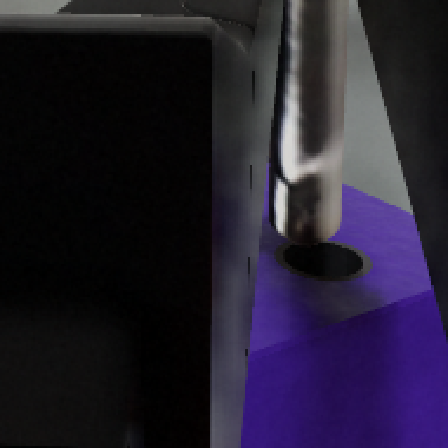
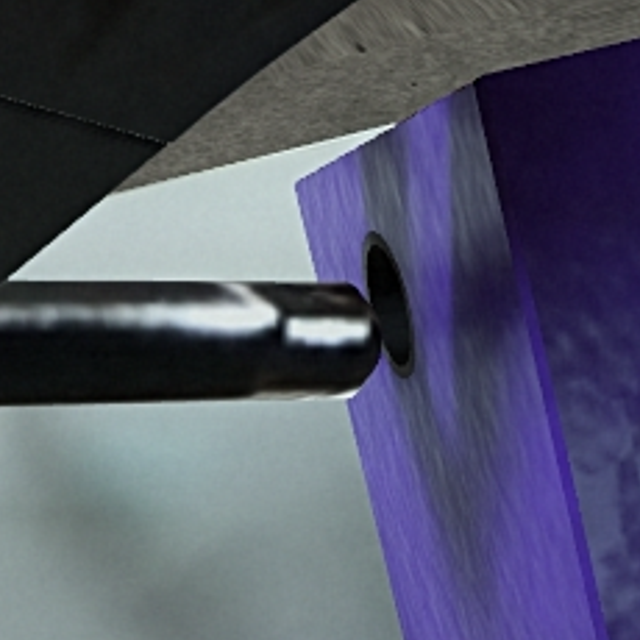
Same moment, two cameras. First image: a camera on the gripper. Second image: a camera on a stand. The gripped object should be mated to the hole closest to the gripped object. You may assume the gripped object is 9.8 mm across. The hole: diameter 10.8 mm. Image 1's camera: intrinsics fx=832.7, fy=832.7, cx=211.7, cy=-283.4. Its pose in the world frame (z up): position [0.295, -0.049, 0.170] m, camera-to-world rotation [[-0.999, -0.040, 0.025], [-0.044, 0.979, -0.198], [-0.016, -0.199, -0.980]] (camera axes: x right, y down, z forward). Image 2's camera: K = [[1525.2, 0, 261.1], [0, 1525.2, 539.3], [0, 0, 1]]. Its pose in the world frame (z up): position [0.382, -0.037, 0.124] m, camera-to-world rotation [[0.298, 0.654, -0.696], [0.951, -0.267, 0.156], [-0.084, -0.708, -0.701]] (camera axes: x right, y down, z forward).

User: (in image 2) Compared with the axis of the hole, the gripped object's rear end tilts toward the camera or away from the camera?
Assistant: toward
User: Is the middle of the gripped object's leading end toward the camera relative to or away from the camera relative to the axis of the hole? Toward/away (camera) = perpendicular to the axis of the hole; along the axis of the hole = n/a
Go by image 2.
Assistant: toward
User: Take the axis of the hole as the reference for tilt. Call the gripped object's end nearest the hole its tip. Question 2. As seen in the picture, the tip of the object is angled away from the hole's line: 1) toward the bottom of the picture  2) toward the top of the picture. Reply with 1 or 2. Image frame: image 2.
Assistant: 1
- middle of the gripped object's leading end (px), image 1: (303, 230)
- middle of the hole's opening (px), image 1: (322, 258)
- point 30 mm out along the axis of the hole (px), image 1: (326, 25)
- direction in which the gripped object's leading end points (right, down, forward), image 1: [-0.02, 0.99, 0.10]
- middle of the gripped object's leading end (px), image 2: (366, 340)
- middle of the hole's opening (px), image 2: (387, 305)
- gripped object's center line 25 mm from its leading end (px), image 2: (85, 343)
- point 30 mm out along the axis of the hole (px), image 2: (52, 392)
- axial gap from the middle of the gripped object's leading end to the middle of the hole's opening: 3.0 mm
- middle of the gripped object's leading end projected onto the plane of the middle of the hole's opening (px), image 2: (398, 332)
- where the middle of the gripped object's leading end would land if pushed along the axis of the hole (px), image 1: (303, 254)
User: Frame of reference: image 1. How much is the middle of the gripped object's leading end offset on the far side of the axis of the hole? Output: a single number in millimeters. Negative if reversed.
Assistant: +0.8
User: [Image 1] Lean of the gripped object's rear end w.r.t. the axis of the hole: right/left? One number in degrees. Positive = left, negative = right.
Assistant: -1
